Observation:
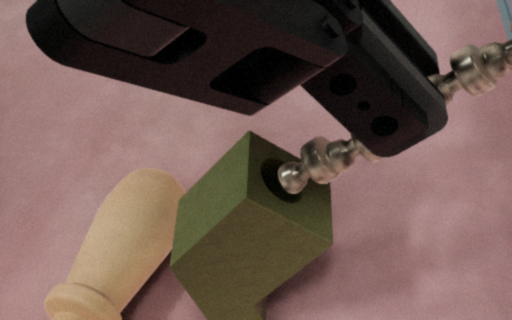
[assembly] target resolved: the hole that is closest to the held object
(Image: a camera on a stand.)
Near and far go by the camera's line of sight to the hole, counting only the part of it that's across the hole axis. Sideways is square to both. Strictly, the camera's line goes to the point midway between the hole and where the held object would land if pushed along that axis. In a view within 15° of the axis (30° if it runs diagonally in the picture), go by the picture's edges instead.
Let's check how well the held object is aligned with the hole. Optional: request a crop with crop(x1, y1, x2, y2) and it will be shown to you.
crop(230, 120, 370, 260)
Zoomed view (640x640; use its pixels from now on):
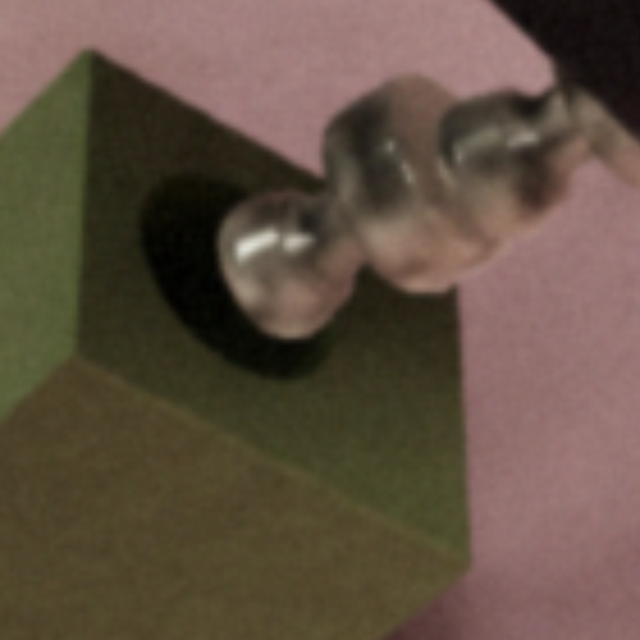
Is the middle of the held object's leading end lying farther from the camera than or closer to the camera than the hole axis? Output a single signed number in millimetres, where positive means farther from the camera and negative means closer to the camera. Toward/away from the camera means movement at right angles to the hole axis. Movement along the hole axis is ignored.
-2
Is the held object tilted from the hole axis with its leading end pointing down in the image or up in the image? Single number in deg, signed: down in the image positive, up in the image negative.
-10
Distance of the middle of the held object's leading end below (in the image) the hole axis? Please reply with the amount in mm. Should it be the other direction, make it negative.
1
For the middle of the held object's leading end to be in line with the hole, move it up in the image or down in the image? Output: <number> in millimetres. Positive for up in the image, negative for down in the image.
1
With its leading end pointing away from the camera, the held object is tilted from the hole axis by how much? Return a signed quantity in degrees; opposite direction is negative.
-6
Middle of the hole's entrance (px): (238, 275)
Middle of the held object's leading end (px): (252, 282)
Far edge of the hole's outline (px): (289, 229)
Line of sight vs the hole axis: 55°
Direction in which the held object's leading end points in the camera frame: [-0.74, 0.46, 0.49]
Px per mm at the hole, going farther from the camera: 9.0
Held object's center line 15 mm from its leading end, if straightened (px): (403, 147)
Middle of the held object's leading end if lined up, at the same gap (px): (252, 262)
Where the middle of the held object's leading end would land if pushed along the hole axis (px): (237, 295)
